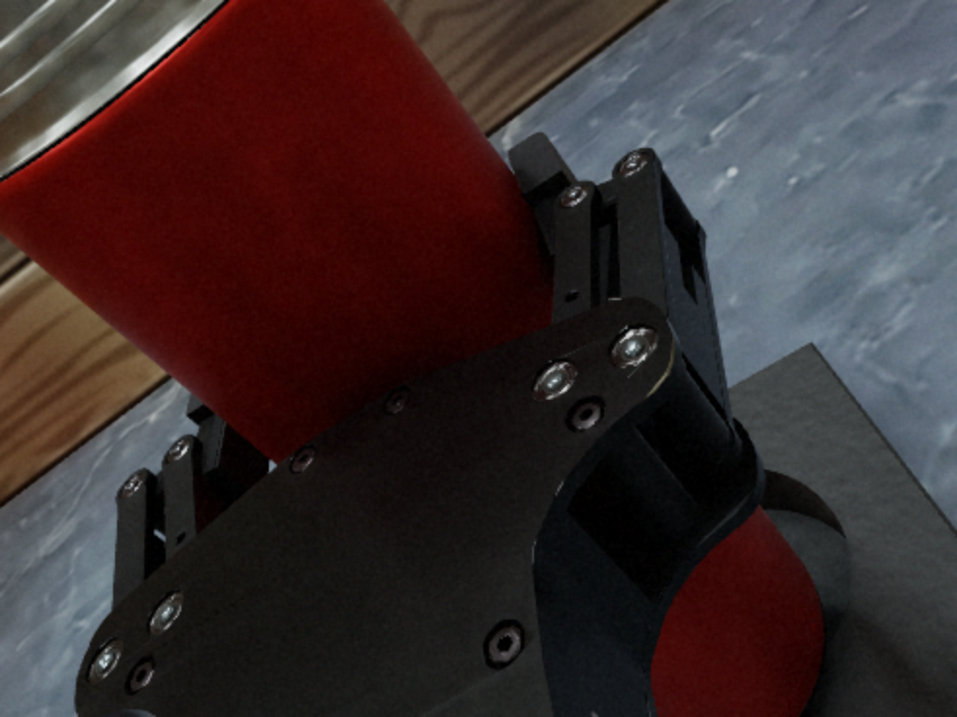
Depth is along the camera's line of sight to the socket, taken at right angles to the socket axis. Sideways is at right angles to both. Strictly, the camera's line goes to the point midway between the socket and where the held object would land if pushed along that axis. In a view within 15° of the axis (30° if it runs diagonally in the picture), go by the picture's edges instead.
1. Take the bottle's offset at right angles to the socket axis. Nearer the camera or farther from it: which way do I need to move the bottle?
Farther from it.
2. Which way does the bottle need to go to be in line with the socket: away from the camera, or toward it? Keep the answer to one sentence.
It needs to go away from the camera.
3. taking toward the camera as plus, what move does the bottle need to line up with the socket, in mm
-11 mm
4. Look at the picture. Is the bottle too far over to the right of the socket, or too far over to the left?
left
